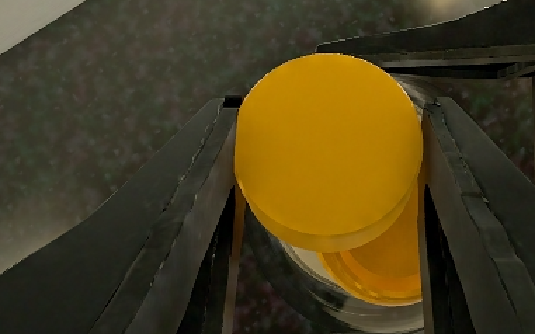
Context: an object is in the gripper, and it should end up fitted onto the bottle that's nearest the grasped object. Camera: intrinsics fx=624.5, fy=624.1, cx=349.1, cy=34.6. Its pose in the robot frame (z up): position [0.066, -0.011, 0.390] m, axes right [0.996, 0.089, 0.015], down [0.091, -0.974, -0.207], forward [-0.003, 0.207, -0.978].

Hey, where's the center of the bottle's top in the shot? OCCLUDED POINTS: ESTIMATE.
(398, 223)
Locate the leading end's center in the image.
(328, 160)
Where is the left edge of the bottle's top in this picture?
(324, 223)
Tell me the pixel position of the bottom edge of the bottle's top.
(399, 302)
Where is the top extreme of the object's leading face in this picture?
(328, 79)
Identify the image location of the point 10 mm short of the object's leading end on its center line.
(327, 143)
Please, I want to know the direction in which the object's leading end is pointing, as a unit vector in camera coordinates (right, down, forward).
[-0.02, 0.45, 0.89]
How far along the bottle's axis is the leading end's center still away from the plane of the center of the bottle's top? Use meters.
Can't tell exactly from nearly end-on: about 0.0000 to 0.0070 m. A side view would settle it.
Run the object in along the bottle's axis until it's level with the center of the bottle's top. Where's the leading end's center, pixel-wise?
(328, 161)
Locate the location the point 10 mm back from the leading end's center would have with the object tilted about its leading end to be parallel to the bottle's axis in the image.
(326, 160)
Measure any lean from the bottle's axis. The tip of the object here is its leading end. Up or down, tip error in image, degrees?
Down 15°
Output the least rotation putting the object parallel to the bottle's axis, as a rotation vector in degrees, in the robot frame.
[15, 1, 0]
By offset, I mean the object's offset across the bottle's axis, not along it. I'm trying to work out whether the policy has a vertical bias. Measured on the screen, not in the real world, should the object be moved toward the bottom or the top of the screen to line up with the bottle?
Bottom
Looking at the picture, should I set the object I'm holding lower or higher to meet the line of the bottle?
lower
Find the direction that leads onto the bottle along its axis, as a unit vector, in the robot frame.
[0.00, 0.00, -1.00]
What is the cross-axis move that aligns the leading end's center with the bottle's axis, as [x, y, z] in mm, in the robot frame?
[12.8, -9.4, 0.0]
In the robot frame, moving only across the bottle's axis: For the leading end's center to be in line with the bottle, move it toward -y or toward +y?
-y
